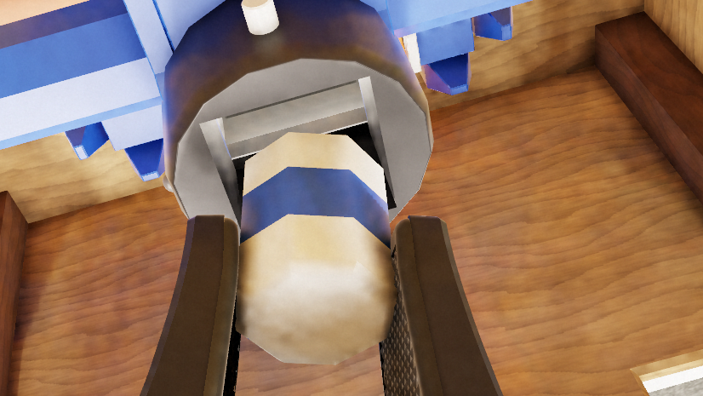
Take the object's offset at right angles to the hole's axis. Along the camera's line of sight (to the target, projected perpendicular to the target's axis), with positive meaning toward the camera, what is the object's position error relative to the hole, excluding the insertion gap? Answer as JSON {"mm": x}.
{"mm": 1.6}

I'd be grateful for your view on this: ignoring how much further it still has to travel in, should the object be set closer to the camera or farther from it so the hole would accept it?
farther

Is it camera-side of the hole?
Yes.

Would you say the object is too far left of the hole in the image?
No

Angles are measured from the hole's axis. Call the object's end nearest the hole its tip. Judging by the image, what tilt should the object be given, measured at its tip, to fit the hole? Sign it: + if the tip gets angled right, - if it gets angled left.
-9°
